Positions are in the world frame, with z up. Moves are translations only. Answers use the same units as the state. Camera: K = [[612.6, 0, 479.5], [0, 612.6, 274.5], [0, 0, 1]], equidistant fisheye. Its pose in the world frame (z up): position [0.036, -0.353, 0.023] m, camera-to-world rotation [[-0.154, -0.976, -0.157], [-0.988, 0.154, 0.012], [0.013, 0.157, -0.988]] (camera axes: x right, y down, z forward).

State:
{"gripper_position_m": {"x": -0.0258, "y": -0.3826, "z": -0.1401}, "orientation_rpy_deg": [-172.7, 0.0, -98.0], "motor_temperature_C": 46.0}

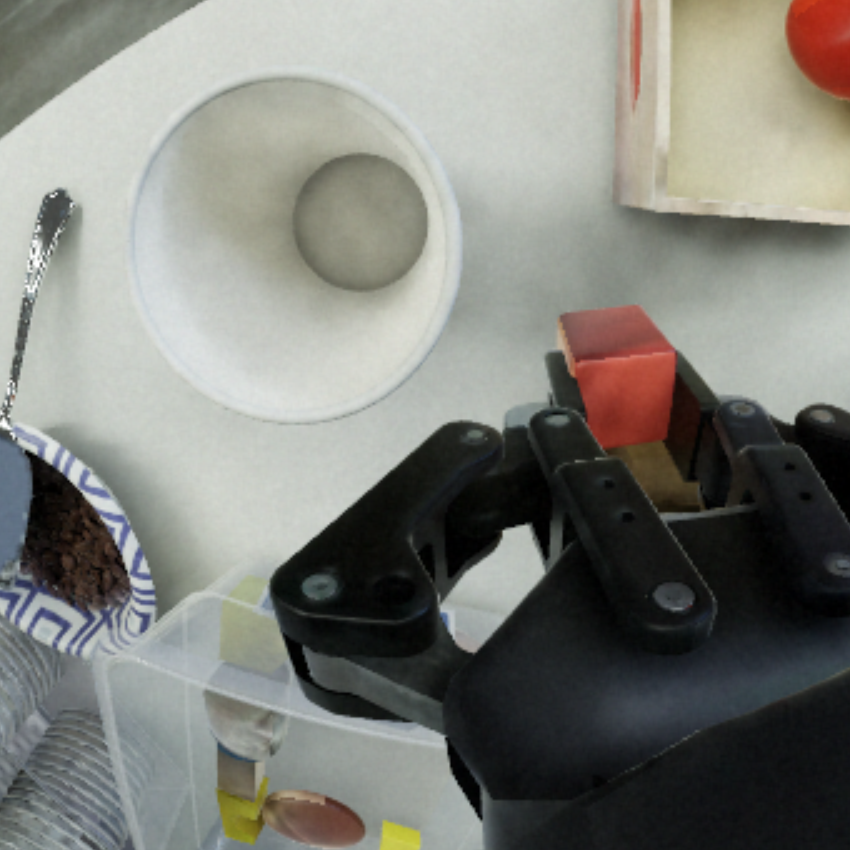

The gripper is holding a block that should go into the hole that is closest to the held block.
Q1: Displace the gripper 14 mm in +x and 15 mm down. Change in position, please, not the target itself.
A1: {"x": 0.0140, "y": 0.0000, "z": -0.0150}
